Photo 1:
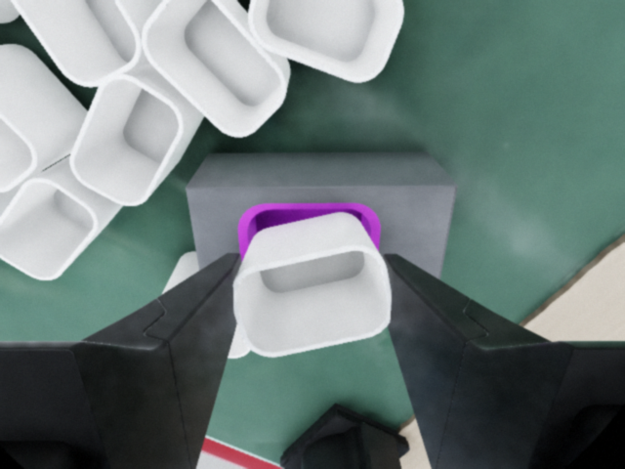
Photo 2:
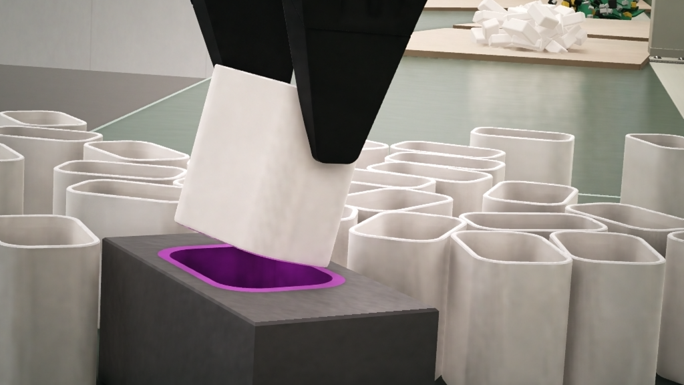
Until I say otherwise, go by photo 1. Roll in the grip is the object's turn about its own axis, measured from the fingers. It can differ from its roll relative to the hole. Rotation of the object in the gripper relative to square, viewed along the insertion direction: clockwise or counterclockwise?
Counterclockwise

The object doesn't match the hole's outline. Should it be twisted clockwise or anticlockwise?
clockwise

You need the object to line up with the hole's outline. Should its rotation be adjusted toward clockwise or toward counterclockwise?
It should be adjusted toward clockwise.

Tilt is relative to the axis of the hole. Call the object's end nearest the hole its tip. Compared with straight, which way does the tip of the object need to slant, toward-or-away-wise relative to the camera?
Toward the camera

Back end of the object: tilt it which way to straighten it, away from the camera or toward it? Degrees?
Away from the camera, 14°
